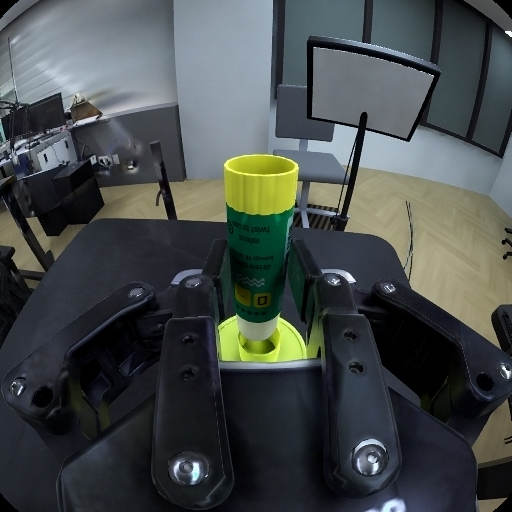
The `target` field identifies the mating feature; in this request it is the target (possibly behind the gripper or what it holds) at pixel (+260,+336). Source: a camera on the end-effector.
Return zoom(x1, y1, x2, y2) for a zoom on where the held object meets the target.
zoom(150, 220, 340, 410)
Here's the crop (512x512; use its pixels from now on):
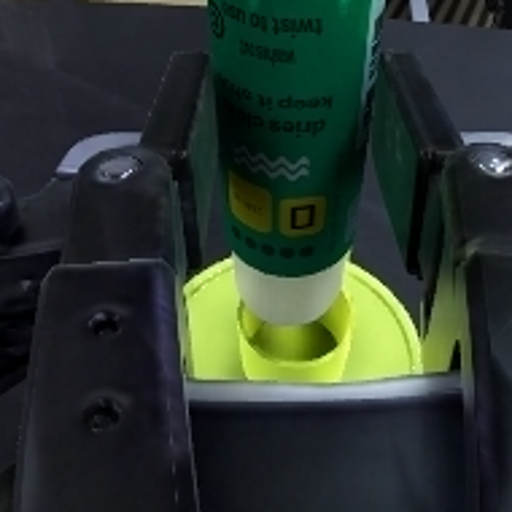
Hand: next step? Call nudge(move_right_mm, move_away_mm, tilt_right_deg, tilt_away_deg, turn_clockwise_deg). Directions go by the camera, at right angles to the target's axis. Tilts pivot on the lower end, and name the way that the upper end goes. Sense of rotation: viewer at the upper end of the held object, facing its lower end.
nudge(2.6, -4.8, 0, -5, 0)
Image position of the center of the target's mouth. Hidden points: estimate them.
(297, 314)
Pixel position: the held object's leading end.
(288, 286)
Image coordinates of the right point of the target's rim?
(350, 316)
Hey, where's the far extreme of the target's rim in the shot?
(299, 268)
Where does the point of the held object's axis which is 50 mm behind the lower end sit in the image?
(292, 143)
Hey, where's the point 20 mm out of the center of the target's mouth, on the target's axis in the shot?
(299, 274)
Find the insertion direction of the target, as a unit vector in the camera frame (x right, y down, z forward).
[-0.02, 0.73, 0.69]
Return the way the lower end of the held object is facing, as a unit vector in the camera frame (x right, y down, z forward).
[-0.01, 0.78, 0.63]
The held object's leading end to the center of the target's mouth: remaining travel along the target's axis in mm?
6 mm
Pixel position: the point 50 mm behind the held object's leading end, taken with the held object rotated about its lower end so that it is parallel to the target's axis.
(293, 157)
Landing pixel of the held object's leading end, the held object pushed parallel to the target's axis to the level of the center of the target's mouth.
(287, 297)
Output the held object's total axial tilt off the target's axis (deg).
5°
